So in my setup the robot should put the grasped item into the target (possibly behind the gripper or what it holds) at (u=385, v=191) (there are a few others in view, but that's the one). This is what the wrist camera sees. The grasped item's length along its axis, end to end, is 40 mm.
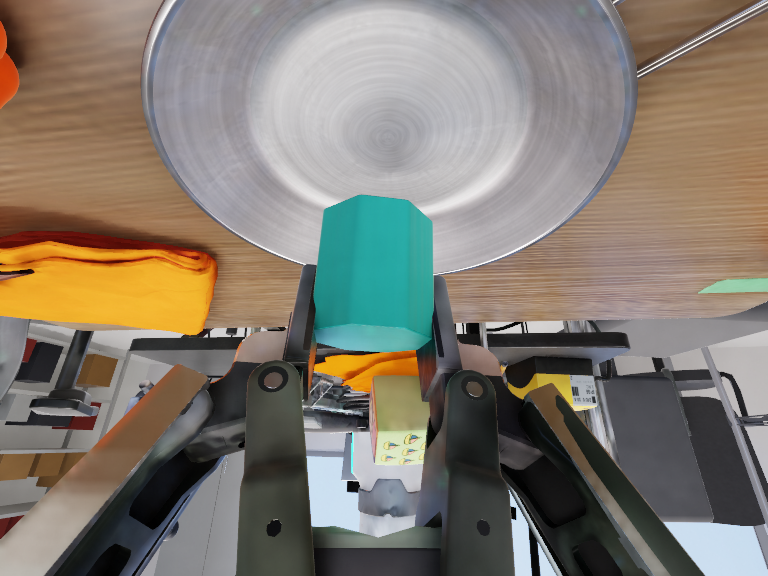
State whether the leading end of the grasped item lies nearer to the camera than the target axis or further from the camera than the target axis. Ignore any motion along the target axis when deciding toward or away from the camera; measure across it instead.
Further
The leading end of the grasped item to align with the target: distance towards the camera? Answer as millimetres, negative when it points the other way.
11.6
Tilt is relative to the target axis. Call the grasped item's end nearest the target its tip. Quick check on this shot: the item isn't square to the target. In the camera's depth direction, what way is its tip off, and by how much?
Toward the camera, 3°
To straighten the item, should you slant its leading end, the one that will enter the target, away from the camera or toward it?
away
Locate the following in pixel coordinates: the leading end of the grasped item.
[376, 227]
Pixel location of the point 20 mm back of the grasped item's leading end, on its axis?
[373, 280]
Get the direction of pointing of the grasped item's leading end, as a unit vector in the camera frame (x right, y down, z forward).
[0.04, -0.94, 0.35]
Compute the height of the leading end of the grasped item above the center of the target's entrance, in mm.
6.7
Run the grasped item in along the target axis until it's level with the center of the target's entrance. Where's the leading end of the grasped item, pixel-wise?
[377, 212]
